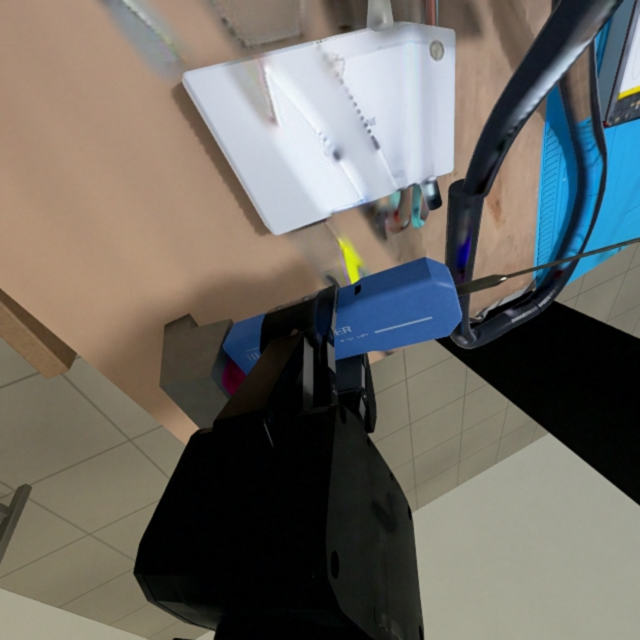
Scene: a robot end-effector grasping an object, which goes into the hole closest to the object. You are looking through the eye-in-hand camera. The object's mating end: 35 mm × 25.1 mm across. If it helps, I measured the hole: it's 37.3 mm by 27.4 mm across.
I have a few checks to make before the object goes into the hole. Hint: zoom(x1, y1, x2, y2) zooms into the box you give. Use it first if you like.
zoom(150, 180, 440, 470)
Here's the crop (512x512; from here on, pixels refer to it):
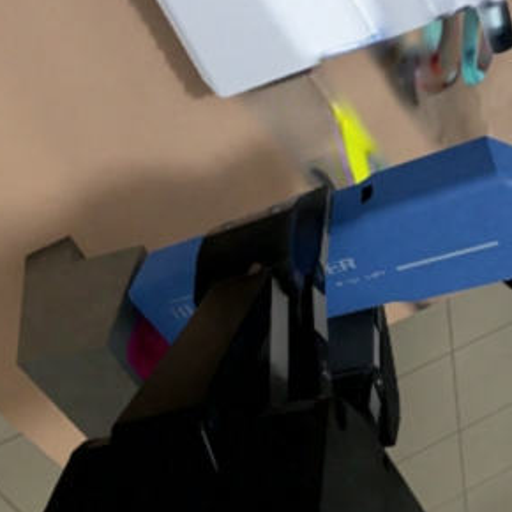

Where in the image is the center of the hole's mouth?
(161, 360)

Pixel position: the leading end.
(161, 303)

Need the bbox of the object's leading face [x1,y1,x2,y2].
[124, 253, 192, 354]

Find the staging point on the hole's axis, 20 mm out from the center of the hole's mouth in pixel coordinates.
(210, 350)

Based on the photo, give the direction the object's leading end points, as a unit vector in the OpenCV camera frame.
[-0.90, 0.26, 0.36]

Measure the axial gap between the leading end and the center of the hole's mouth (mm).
4.9

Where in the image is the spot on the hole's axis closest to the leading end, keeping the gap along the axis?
(173, 357)

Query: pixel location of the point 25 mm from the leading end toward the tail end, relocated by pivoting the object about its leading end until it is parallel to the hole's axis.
(221, 290)

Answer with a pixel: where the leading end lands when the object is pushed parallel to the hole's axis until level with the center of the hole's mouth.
(149, 306)

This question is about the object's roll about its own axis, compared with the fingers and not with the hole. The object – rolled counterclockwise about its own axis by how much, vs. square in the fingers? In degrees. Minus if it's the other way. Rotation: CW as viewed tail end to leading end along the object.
0

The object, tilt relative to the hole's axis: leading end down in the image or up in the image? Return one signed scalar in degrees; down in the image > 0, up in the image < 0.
2

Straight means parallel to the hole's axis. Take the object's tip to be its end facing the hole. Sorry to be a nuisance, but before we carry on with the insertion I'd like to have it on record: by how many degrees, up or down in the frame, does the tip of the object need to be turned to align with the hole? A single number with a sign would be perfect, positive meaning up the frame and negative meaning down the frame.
+2°

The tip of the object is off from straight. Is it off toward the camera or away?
away

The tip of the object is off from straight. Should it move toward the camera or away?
toward
